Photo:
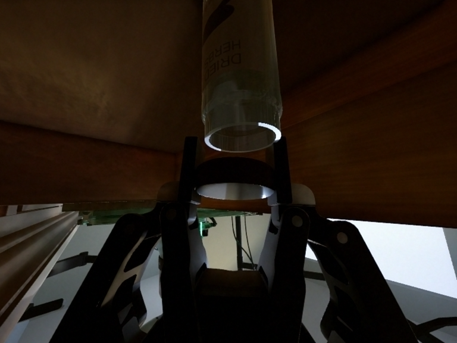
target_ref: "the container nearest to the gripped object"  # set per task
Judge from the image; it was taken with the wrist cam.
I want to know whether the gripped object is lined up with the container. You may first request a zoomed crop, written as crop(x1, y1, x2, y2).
crop(160, 80, 300, 220)
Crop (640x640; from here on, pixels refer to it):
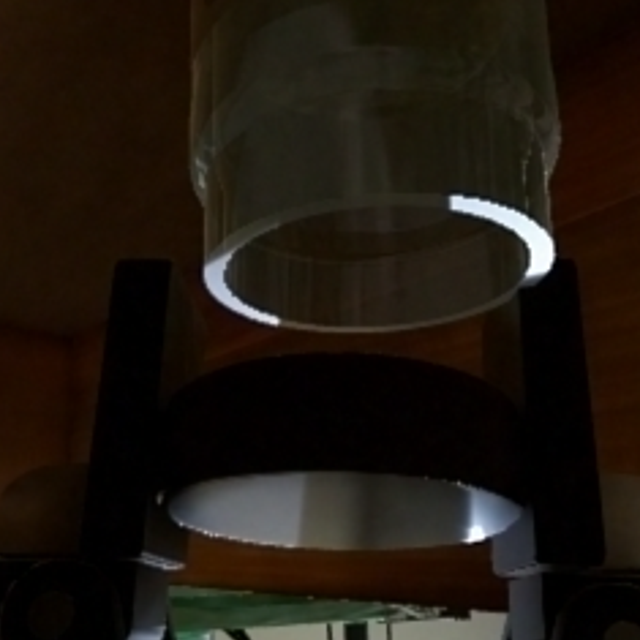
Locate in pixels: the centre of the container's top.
(375, 281)
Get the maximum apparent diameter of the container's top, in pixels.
349 px
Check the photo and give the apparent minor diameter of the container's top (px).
135 px
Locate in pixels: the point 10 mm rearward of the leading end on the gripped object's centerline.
(339, 503)
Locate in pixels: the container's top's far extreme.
(373, 332)
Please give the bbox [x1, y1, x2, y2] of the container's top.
[205, 194, 553, 333]
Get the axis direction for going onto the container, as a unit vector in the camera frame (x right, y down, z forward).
[-0.03, -0.98, 0.17]
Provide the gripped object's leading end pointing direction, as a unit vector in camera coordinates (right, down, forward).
[0.03, -0.93, 0.36]
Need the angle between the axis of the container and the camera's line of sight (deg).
68°
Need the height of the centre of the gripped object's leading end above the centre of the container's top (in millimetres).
14.8 mm
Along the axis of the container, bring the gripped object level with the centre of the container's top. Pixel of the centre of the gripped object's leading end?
(336, 318)
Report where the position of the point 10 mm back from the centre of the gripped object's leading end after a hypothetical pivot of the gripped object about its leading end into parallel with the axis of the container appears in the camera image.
(343, 505)
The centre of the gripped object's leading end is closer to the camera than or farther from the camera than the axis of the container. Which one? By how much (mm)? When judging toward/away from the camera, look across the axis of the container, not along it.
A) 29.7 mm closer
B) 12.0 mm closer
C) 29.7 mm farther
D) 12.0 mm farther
D
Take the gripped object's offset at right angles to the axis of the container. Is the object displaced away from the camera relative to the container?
Yes
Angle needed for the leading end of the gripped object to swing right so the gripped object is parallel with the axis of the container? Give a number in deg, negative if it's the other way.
-3
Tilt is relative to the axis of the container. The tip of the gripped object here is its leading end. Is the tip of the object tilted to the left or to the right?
The tip is tilted to the right.
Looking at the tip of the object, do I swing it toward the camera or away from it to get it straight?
Toward
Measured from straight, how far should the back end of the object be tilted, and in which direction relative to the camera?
11°, away from the camera
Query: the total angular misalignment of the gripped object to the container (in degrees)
11°
